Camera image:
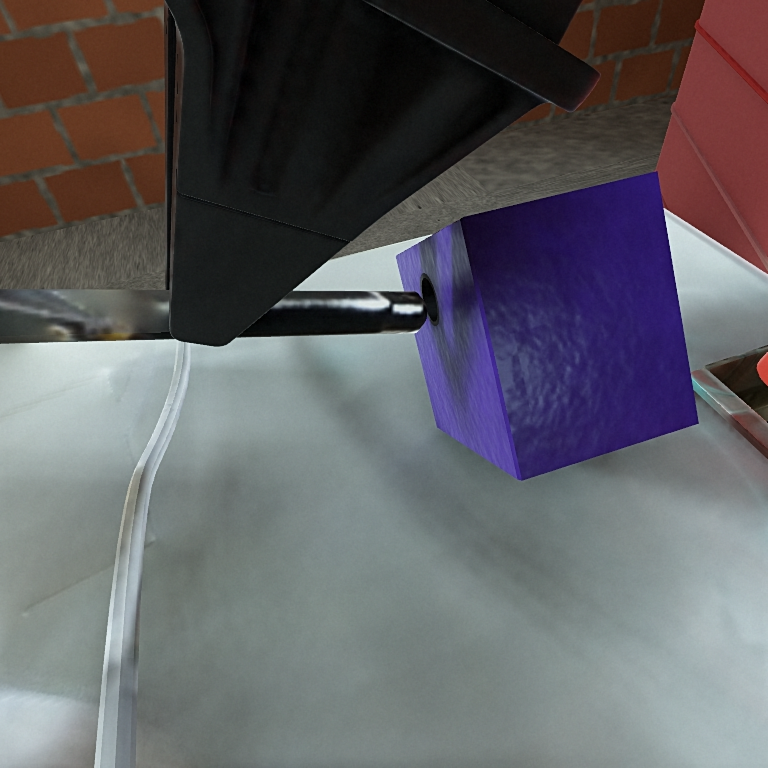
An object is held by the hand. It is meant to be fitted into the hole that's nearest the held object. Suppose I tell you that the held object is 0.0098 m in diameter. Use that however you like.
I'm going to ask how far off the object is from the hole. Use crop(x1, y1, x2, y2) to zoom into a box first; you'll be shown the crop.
crop(270, 210, 520, 460)
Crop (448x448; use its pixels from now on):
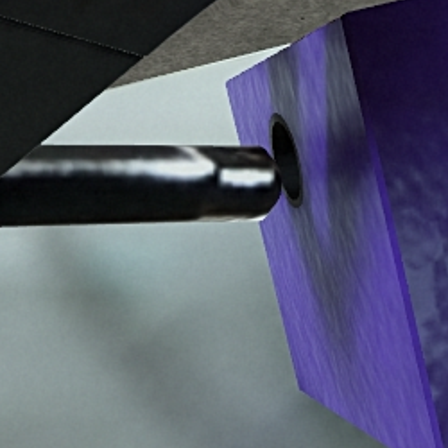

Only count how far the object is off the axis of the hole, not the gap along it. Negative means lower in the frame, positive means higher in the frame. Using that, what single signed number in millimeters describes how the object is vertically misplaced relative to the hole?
-2.4 mm

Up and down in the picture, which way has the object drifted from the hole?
Down

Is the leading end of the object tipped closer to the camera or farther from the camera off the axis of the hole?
farther

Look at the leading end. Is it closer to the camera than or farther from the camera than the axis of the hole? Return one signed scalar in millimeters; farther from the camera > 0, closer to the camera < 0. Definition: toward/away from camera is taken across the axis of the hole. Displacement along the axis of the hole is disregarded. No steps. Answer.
-1.3

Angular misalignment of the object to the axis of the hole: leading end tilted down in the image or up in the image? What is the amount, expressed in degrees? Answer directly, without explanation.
down, 13 degrees

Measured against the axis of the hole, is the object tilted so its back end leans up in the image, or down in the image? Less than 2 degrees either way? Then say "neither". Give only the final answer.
up

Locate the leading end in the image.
(271, 183)

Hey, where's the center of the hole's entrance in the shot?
(285, 161)

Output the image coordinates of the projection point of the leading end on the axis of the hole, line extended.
(265, 166)

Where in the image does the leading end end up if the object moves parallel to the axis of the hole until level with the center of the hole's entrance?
(292, 177)

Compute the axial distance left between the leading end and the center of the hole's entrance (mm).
3.0 mm

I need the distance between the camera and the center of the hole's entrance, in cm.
13.5 cm

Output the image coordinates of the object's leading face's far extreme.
(257, 185)

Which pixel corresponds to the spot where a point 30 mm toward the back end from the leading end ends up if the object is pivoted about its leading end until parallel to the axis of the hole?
(53, 240)
